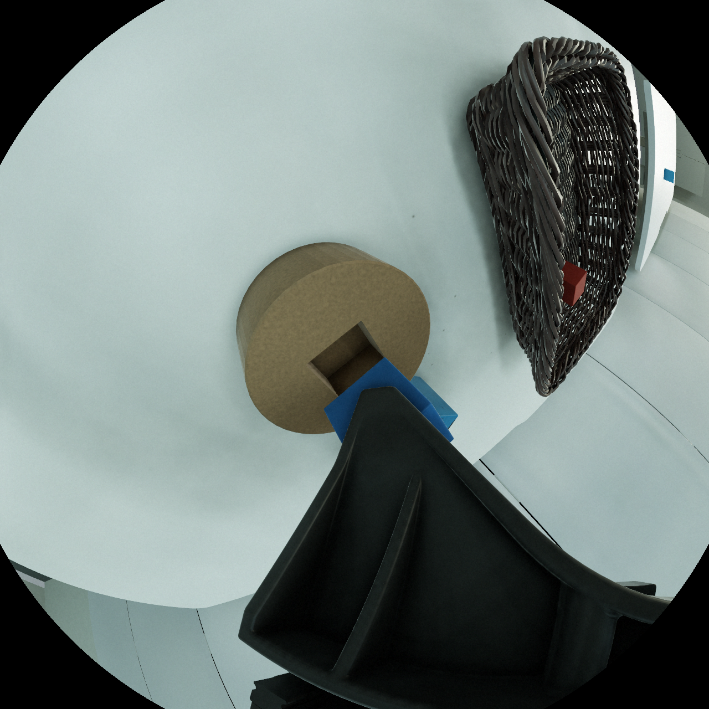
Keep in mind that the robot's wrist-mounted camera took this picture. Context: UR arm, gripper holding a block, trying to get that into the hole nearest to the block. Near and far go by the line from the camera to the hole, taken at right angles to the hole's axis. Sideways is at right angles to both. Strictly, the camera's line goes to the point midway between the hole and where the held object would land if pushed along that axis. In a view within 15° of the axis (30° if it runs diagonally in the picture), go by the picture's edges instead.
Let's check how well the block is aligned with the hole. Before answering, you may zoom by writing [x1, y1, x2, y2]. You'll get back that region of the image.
[230, 250, 460, 480]
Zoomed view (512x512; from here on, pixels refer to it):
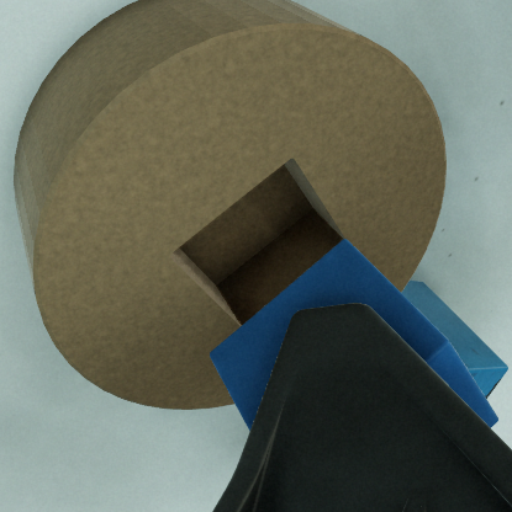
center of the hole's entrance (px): (266, 250)
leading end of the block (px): (317, 338)
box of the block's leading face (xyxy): [206, 235, 409, 420]
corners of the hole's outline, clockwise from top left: (168, 255), (292, 156), (349, 245), (244, 330)
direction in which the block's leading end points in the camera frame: [-0.41, -0.47, 0.78]
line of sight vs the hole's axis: 44.1°
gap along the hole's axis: 0.0265 m
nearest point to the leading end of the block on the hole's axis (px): (330, 331)
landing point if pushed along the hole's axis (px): (254, 255)

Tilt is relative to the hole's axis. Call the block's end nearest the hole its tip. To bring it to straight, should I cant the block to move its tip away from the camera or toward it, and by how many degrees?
Tip toward the camera, 4.8°

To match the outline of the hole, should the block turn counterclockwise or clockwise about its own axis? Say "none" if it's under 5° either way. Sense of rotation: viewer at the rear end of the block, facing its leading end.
none
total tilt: 4.8°
